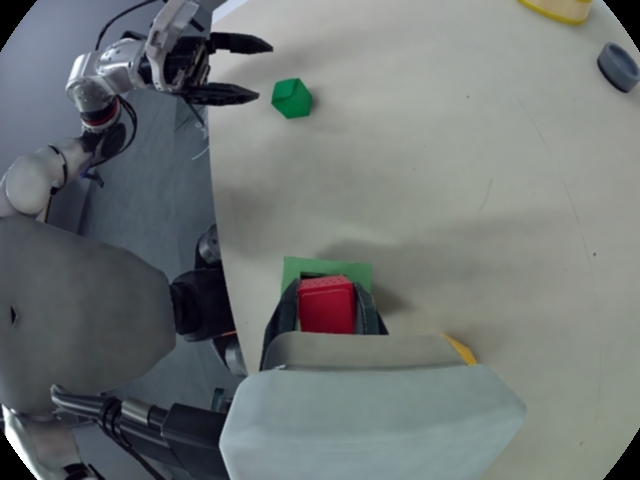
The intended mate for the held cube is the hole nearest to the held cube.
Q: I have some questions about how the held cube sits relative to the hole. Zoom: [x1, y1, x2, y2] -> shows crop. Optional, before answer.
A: [270, 250, 370, 350]
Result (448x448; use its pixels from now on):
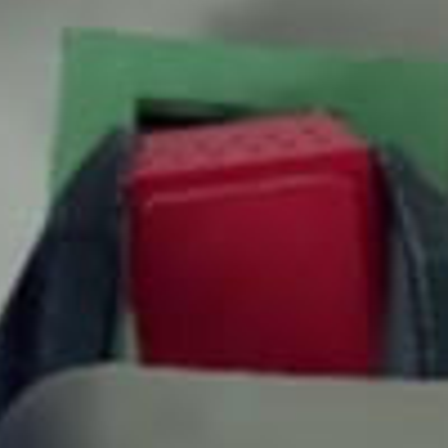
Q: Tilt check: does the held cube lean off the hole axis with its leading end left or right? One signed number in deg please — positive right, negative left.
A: +4
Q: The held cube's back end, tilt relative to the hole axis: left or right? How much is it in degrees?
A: left, 4°
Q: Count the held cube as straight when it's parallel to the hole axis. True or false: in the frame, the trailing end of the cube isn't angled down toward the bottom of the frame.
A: False
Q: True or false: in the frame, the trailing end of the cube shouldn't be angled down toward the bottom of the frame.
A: True
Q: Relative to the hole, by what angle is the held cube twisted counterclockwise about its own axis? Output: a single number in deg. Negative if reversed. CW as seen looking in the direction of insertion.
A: +12
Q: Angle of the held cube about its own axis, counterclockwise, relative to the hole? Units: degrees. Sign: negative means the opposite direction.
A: +12
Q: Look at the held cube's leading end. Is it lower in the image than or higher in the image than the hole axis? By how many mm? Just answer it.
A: lower, 2.0 mm
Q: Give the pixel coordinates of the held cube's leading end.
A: (240, 222)
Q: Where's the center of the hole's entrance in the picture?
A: (234, 210)
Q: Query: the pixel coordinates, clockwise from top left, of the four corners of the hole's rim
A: (136, 95), (345, 112), (332, 321), (119, 308)
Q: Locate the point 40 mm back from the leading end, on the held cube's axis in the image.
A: (256, 290)
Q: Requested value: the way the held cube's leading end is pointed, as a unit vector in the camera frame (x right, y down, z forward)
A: [-0.04, 0.02, 1.00]
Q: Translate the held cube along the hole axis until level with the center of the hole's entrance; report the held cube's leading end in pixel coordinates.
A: (237, 222)
